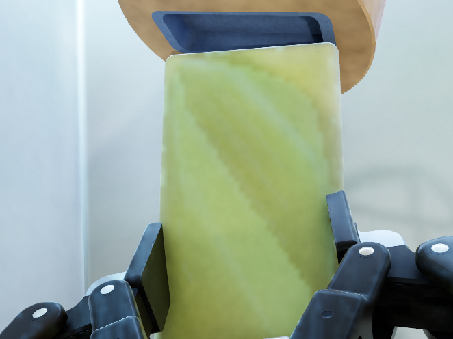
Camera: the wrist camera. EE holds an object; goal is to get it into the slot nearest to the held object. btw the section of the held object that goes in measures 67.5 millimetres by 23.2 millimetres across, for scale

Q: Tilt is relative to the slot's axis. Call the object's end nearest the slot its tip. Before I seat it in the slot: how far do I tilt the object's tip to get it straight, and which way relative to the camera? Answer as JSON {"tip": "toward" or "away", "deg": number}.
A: {"tip": "away", "deg": 4}
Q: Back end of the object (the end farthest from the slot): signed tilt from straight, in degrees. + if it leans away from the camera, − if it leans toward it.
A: 4°
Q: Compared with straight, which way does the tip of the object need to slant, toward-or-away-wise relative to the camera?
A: Away from the camera
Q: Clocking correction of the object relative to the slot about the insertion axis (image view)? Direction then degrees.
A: CCW 9 deg
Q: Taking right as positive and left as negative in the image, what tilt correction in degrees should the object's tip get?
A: 17°
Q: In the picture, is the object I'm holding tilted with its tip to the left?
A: Yes
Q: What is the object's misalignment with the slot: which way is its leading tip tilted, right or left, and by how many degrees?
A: Left, 17 degrees
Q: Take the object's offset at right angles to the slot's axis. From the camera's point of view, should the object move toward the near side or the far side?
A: Toward the far side.
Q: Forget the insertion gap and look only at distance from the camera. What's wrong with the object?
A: Too close to the camera.
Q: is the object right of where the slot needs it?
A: yes
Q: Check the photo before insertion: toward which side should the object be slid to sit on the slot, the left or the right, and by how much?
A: The left, 7 mm
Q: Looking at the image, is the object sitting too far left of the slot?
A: No
